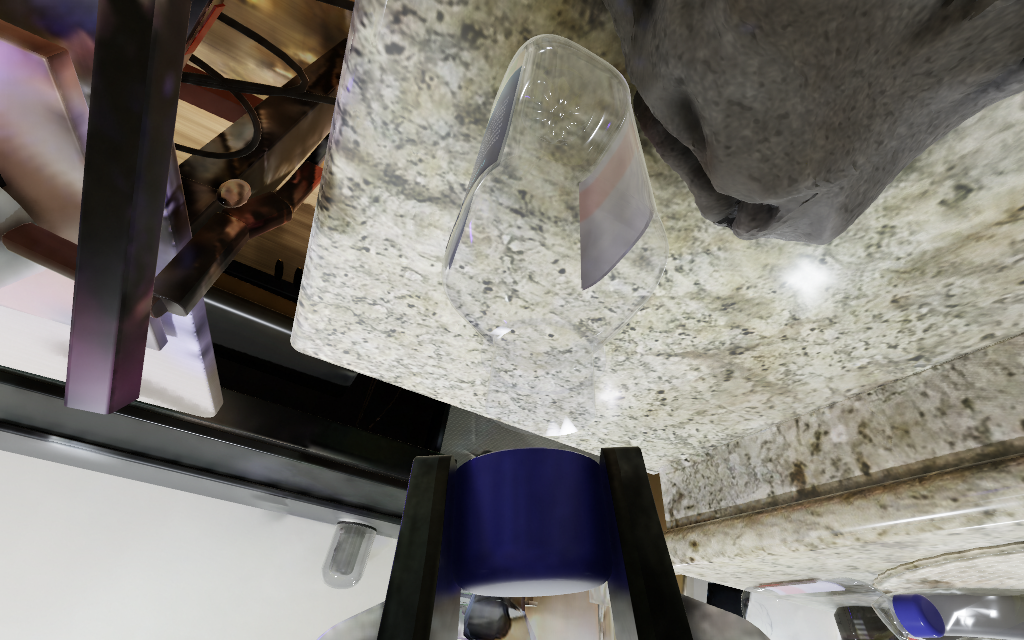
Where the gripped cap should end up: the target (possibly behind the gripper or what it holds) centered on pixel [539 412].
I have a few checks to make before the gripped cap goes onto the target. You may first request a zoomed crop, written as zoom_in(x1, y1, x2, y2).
zoom_in(340, 300, 660, 620)
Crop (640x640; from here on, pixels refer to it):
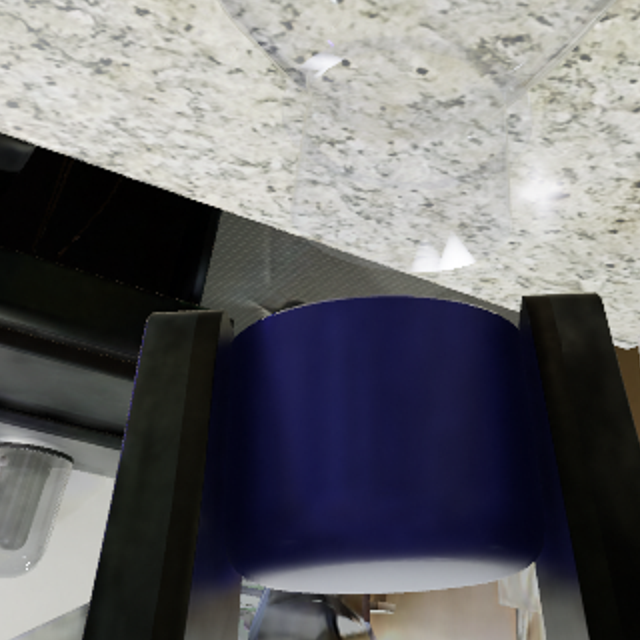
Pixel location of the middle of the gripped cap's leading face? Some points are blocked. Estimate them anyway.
(374, 352)
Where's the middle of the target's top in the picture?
(399, 224)
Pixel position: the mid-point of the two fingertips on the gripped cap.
(376, 348)
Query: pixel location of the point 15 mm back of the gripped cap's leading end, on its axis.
(383, 513)
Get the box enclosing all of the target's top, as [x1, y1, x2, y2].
[289, 164, 510, 272]
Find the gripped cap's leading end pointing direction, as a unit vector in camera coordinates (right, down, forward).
[-0.03, -0.76, 0.65]
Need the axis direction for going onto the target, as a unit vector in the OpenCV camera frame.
[0.10, -0.75, 0.65]
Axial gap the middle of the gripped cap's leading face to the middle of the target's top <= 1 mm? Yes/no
no
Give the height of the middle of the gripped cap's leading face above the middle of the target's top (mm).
13.8 mm
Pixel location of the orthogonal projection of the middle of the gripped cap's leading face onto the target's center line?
(391, 344)
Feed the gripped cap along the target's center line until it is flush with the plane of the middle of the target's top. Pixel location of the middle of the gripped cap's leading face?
(384, 233)
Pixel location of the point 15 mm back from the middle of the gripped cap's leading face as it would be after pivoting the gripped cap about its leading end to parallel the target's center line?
(362, 512)
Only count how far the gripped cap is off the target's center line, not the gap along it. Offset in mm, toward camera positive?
-2.6 mm
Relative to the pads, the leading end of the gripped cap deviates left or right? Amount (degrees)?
left, 1°
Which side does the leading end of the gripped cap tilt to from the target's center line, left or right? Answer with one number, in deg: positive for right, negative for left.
-8
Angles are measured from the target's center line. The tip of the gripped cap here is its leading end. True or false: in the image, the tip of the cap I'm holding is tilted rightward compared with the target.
False
